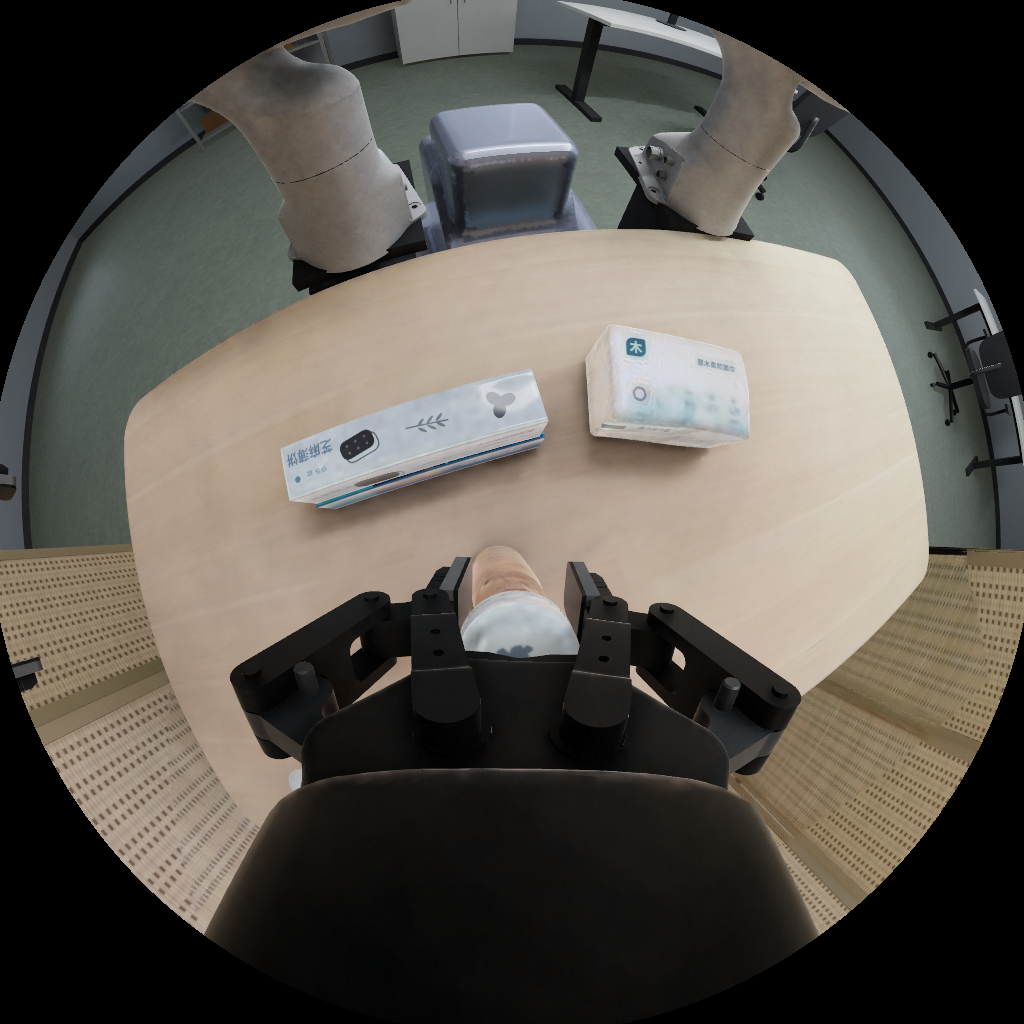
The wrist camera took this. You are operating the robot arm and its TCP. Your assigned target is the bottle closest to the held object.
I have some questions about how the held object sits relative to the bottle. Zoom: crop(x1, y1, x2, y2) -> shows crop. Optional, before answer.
crop(400, 530, 650, 780)
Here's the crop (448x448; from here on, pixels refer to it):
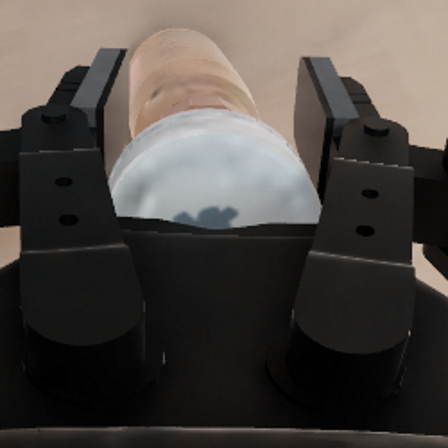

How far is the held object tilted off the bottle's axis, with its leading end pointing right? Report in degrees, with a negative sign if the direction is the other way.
+3

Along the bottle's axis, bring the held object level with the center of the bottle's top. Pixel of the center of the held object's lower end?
(193, 134)

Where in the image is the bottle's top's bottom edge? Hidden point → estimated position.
(206, 215)

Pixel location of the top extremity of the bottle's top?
(206, 103)

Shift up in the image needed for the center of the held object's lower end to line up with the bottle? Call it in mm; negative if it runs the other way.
-8.3

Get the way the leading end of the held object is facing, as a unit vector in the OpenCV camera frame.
[-0.01, 0.05, 1.00]

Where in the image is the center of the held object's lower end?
(208, 208)

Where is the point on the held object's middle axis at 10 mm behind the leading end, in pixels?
(210, 224)

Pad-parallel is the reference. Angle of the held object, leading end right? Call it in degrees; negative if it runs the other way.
-1

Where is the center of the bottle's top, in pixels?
(206, 161)
